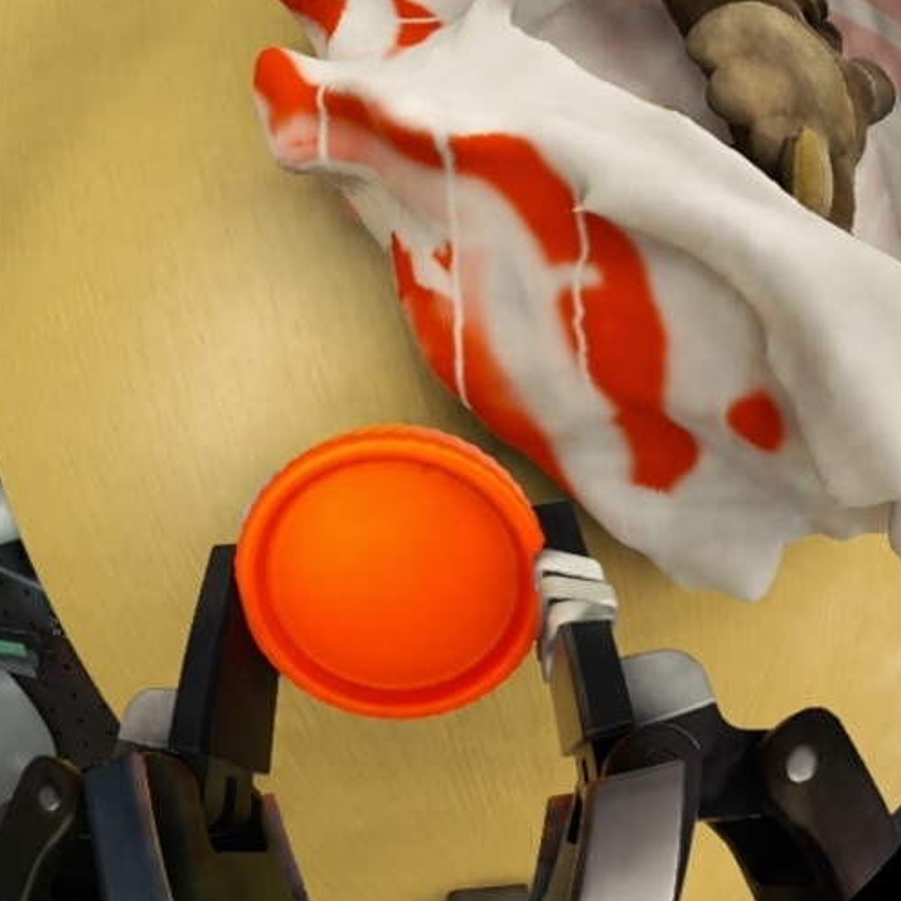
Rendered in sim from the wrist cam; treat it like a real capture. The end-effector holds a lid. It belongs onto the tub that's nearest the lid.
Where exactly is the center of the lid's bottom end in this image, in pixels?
(393, 572)

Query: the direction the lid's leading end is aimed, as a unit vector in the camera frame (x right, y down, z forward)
[0.13, -0.02, 0.99]

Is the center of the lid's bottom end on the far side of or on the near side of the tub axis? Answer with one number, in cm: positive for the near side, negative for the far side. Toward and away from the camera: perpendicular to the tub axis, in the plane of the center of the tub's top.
0.80

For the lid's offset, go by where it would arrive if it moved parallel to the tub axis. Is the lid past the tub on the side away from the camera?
No

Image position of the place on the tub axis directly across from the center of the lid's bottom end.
(320, 601)

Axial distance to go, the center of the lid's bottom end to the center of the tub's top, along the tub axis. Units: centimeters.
2.34 cm

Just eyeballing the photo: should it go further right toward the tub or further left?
It should go further left.

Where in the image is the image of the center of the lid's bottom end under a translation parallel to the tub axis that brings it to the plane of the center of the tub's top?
(392, 529)

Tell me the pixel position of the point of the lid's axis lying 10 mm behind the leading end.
(386, 596)

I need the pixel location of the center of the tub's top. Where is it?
(334, 554)

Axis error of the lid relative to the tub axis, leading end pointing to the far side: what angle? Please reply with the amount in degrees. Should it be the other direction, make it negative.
1.2
